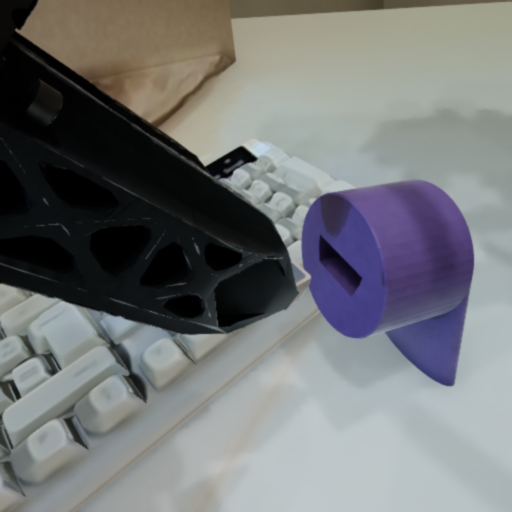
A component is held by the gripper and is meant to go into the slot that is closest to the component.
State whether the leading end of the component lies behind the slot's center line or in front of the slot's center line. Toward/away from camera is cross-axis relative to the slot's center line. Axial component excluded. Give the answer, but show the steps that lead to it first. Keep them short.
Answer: Leading end at (286, 264), slot at (337, 266)
Gap along the axis ≈ 23.3 mm
Pushed straight in, it lands at (357, 249)
Its miss has a component of 23.7 px toward the viewer
Scale that way ≈ 1.79 px/mm
Offset = 23.7 / 1.79 = 13.2 mm
=> In front
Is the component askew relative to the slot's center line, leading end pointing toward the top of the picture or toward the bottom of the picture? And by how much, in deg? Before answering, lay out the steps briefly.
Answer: Leading end at (286, 264)
10 mm back along its center line: (256, 280)
If it were straight, that would be at (253, 272)
The difference has a component of 9.1 px toward the bottom of the picture
At about 3.76 px/mm, that's 9.1 / 3.76 = 2.4 mm
Its rear end leans asin(2.4 / 10) = 14° that way, so its leading end points toward the top of the picture
=> 14° up
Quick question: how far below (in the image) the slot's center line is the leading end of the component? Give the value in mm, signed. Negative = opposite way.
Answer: -3.9
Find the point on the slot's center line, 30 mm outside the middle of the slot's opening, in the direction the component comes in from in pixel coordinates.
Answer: (251, 286)
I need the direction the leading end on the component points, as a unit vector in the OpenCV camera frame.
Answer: [0.84, -0.42, 0.33]
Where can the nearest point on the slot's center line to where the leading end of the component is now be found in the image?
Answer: (271, 282)
